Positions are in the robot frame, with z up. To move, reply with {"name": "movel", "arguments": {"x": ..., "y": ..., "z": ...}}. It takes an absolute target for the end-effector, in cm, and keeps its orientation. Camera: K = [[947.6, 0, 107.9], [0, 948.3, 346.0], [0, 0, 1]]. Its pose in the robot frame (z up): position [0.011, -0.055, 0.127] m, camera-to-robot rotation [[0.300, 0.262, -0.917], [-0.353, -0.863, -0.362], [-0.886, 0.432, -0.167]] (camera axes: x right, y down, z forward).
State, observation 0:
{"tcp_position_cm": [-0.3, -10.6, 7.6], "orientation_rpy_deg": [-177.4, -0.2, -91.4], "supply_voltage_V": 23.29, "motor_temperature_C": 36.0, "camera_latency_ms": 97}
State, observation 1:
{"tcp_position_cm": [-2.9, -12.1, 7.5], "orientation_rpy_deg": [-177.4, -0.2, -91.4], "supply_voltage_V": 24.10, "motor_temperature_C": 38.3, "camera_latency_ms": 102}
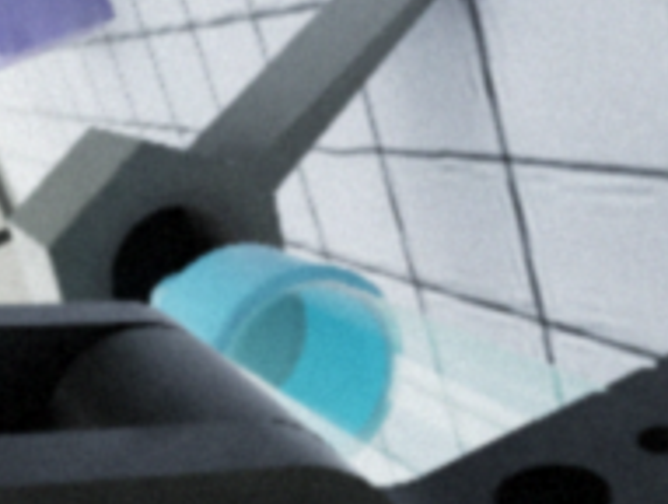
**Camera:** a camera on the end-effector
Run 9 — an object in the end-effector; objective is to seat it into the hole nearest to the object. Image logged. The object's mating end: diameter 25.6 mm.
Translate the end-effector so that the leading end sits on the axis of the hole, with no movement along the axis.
{"name": "movel", "arguments": {"x": -2.9, "y": -11.8, "z": 7.2}}

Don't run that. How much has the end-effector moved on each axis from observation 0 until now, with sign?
[-2.6, -1.5, -0.1]

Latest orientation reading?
[-177.4, -0.2, -91.4]
